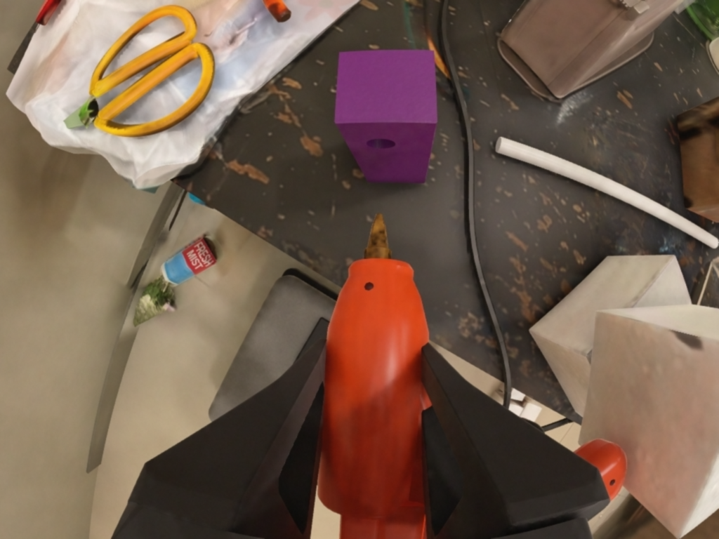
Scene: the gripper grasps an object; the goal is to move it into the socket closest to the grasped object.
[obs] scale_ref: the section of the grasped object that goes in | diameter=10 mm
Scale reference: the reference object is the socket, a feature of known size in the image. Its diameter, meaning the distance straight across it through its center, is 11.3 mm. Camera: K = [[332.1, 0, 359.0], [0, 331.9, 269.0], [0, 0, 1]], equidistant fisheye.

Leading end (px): (379, 214)
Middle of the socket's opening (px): (380, 143)
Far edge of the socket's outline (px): (380, 148)
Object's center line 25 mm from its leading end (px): (376, 281)
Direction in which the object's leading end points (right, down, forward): [0.06, -0.97, 0.22]
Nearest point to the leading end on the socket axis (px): (378, 215)
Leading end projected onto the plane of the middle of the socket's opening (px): (381, 141)
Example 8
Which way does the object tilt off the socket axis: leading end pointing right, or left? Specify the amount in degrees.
0°
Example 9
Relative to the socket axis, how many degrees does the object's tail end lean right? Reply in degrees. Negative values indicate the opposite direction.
0
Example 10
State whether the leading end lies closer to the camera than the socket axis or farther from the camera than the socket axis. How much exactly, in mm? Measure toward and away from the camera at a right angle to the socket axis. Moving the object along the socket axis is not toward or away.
2.5 mm closer
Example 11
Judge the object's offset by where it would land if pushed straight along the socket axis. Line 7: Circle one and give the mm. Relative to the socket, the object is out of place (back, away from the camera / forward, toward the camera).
Forward, toward the camera, 2.5 mm
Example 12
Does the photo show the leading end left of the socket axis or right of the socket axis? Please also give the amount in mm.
0.1 mm right
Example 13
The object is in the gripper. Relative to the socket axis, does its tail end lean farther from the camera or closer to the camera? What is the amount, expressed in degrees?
15° closer
